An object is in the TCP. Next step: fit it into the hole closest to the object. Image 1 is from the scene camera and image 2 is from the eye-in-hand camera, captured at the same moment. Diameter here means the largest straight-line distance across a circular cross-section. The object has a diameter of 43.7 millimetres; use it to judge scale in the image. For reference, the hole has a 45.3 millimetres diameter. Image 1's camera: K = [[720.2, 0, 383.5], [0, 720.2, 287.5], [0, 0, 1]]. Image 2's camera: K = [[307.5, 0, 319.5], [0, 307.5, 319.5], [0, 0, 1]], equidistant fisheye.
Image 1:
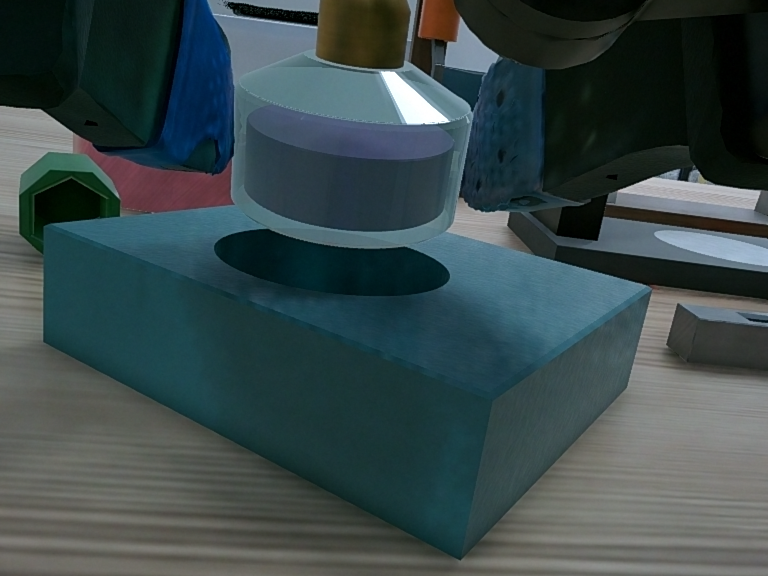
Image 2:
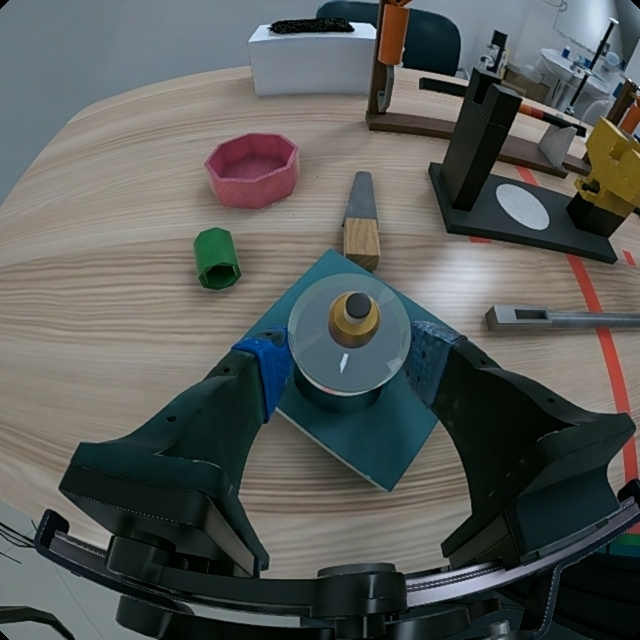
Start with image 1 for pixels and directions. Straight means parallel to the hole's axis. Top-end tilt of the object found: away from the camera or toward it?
The top end is tilted 10° toward the camera.

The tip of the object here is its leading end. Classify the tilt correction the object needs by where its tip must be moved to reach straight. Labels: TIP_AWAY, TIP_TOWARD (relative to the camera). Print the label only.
TIP_TOWARD

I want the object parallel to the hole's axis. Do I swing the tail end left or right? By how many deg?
Right, 1°

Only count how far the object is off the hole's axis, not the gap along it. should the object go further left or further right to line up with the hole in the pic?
further left

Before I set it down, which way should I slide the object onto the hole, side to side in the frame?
Left

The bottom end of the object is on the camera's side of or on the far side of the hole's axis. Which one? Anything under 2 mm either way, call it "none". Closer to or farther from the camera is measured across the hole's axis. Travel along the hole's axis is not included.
Far side

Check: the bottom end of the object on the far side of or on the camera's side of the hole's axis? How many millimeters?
Far side, 5.5 mm
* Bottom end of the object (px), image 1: [343, 204]
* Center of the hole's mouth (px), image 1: [333, 257]
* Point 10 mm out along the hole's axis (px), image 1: [340, 207]
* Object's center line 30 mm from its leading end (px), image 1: [361, 46]
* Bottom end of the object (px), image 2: [346, 342]
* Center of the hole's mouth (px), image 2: [342, 362]
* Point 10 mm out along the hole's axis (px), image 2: [344, 354]
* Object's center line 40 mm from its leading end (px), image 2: [355, 313]
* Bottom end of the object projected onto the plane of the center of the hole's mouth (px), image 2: [344, 350]
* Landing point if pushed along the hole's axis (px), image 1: [338, 251]
